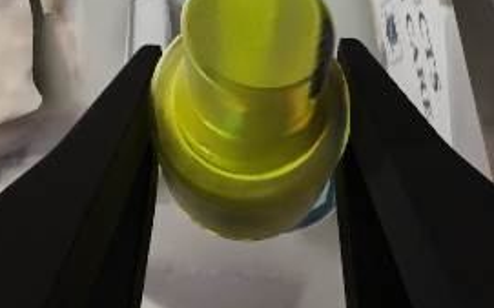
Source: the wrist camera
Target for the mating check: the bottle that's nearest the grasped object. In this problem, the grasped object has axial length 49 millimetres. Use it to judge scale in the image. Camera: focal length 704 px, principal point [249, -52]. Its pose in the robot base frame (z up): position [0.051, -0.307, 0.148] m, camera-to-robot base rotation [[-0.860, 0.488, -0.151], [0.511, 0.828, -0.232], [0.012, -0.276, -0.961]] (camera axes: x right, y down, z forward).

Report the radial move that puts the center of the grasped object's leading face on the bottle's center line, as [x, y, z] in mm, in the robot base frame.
[-5.0, 7.2, 0.0]
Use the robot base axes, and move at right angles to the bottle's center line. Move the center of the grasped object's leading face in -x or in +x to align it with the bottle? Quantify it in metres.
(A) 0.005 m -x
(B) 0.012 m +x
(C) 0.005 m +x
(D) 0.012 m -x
A
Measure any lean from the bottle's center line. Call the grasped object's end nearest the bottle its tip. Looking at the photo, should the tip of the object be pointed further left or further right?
It should be pointed further right.
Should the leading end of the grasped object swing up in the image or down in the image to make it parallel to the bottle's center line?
Up
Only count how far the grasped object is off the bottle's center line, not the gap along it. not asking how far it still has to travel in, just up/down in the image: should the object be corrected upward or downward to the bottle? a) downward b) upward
a
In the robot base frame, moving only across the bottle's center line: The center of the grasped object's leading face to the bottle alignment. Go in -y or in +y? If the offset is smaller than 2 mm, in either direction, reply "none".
+y
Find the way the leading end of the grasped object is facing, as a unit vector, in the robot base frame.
[0.16, 0.21, -0.97]
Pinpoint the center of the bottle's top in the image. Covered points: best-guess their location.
[283, 168]
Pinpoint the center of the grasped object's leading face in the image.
[244, 149]
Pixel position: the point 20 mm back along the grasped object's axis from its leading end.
[248, 111]
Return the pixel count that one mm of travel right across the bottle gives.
5.0
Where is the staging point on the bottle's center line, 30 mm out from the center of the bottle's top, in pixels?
[294, 173]
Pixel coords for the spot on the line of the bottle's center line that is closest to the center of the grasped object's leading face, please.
[292, 172]
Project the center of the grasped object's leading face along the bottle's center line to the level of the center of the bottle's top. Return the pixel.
[243, 149]
